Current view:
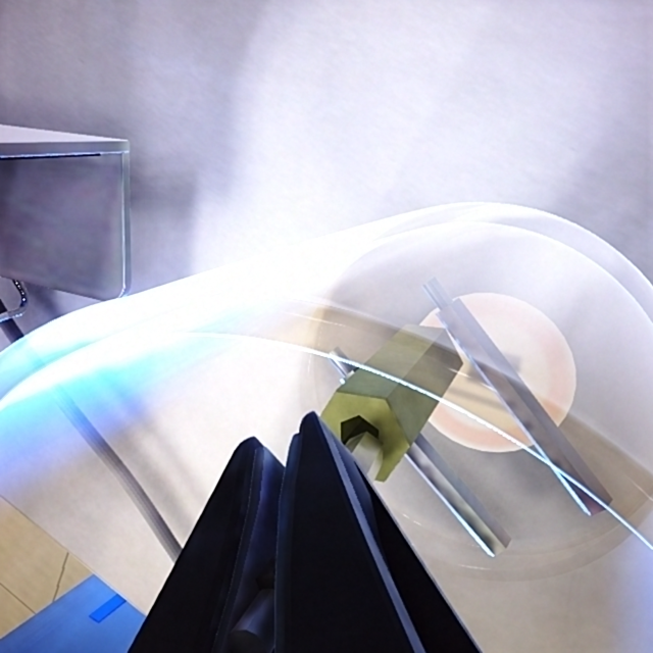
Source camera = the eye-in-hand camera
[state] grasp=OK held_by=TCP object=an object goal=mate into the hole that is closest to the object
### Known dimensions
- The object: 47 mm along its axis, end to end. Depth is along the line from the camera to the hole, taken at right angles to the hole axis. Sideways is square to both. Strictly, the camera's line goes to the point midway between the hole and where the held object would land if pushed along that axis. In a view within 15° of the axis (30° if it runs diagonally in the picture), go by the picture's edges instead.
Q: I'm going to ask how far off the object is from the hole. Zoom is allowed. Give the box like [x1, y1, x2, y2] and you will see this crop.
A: [300, 370, 430, 500]
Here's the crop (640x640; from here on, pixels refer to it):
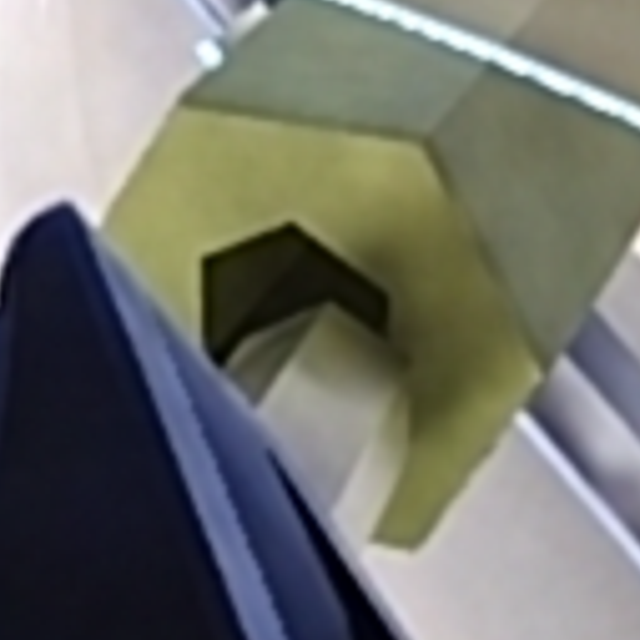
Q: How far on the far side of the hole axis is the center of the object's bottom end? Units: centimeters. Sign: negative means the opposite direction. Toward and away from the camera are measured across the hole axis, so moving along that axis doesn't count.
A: 0.02
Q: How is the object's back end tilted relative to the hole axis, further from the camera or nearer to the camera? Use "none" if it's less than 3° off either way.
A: nearer
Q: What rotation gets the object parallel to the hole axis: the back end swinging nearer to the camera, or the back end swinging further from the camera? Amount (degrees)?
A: further, 15°
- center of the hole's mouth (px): (294, 330)
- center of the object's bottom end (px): (326, 397)
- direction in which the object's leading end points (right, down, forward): [0.23, -0.09, 0.97]
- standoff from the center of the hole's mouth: 0.12 cm
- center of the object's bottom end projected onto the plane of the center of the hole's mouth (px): (340, 377)
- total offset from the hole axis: 0.19 cm
